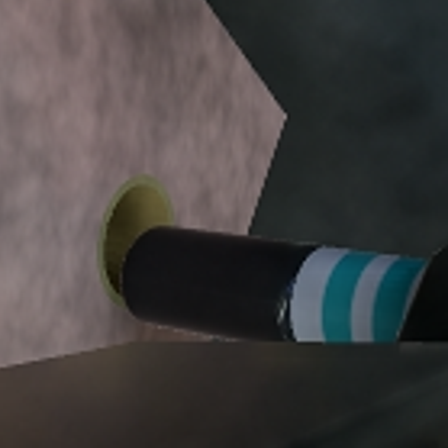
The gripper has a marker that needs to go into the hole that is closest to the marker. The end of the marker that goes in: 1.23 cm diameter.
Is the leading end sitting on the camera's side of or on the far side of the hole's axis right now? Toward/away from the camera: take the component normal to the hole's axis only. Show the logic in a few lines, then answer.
Leading end at (148, 273), hole at (138, 241)
Gap along the axis ≈ 5.1 mm
Pushed straight in, it lands at (114, 268)
Its miss has a component of 18.8 px towards the camera
Scale that way ≈ 4.43 px/mm
Offset = 18.8 / 4.43 = 4.2 mm
Final answer: camera's side

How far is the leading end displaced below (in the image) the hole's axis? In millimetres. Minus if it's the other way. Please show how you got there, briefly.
Leading end at (148, 273), hole at (138, 241)
Gap along the axis ≈ 5.1 mm
Pushed straight in, it lands at (114, 268)
Its miss has a component of 30.3 px down in the image
Scale that way ≈ 7.9 px/mm
Offset = 30.3 / 7.9 = 3.8 mm
Final answer: 3.8

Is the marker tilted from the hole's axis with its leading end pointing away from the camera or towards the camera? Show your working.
If it were straight, the marker would be seen about 57° from end-on
It's seen about 48° from end-on
Its tail end leans 57 - 48 = 9° towards the camera, so its leading end points away from the camera
Final answer: away

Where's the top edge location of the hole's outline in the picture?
(147, 184)

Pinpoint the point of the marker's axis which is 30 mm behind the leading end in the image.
(352, 305)

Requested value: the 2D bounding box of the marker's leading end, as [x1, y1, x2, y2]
[113, 224, 180, 322]

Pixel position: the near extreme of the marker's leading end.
(114, 269)

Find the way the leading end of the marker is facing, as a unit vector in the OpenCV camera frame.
[-0.83, -0.04, 0.56]

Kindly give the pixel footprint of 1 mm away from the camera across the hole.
4.3

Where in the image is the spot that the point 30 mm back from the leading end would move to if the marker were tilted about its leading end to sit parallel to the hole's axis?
(370, 306)
